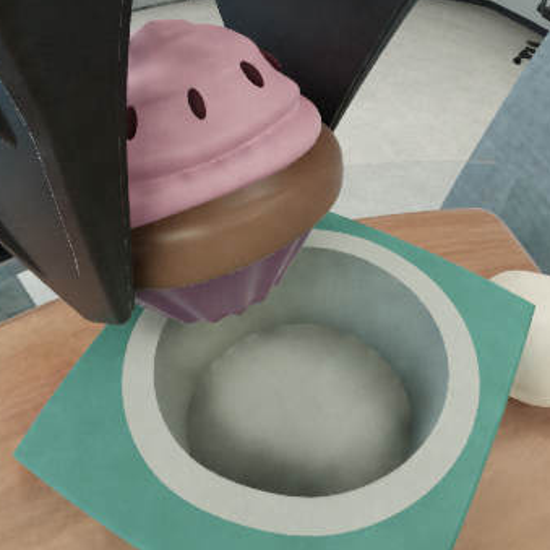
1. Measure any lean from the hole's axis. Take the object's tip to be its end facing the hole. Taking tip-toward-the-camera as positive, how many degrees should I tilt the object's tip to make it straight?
-7 degrees
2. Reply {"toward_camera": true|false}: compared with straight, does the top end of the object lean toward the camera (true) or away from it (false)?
{"toward_camera": false}
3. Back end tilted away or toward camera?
away
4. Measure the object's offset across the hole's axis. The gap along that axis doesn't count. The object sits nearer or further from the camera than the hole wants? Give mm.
Further, 18 mm.
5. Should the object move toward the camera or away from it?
toward
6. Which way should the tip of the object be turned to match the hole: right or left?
Left
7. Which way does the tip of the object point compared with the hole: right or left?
Right
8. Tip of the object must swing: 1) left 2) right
1
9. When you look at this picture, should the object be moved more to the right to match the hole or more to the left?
right
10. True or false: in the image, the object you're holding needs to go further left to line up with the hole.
False
